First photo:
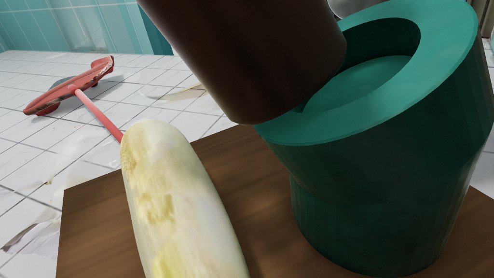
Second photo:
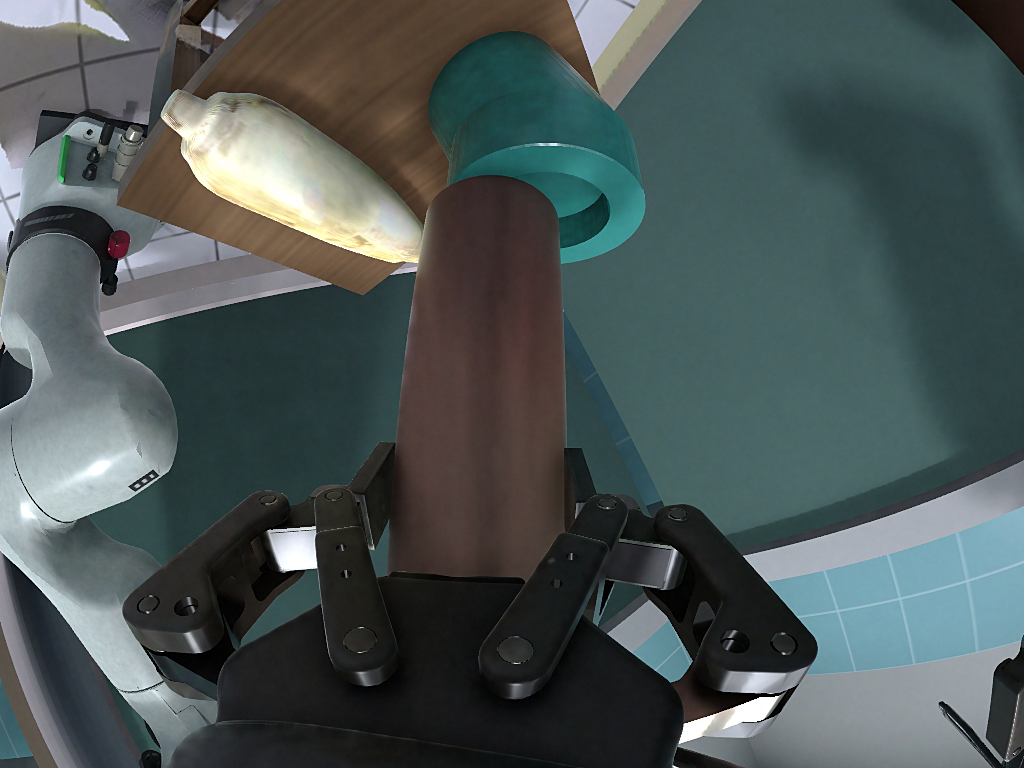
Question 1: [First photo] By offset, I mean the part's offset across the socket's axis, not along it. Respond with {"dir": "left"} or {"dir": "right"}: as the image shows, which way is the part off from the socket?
{"dir": "left"}

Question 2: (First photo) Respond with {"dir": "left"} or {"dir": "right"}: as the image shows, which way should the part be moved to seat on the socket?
{"dir": "right"}

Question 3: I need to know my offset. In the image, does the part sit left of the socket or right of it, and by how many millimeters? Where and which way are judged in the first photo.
Left of it, 26 mm

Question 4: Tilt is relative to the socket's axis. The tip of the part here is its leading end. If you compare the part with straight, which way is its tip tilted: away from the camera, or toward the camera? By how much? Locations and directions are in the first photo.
Toward the camera, 6 degrees

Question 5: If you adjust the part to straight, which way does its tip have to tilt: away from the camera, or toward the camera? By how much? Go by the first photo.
Away from the camera, 6 degrees

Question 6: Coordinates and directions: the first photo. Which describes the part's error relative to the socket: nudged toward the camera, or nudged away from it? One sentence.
It's nudged away from the camera.
